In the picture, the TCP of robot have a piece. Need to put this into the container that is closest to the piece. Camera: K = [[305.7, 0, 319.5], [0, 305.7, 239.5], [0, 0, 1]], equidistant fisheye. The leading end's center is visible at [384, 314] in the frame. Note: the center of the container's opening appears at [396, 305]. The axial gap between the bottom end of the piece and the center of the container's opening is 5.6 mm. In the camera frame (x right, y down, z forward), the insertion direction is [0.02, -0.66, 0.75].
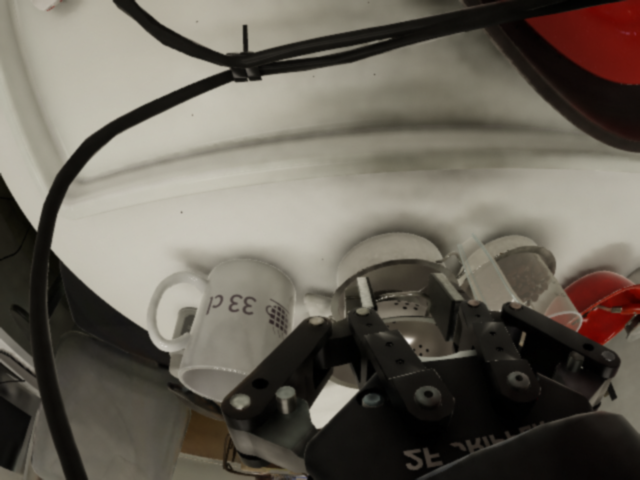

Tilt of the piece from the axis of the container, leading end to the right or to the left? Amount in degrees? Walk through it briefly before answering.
Leading end at [384, 314]
10 mm back along its center line: [385, 324]
If it were straight, that would be at [385, 325]
The difference has a component of 0.1 px to the right
At about 1.36 px/mm, that's 0.1 / 1.36 = 0.1 mm
Its back end leans asin(0.1 / 10) = 1° that way, so its leading end points to the left
Answer: left, 1°
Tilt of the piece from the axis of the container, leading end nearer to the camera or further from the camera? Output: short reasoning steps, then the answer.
If it were straight, the piece would be seen about 56° from end-on
It's seen about 54° from end-on
Its back end leans 56 - 54 = 2° nearer to the camera, so its leading end points further from the camera
Answer: further
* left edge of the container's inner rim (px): [338, 314]
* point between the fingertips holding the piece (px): [397, 291]
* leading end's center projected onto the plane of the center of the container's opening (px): [383, 308]
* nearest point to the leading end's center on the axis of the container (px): [397, 311]
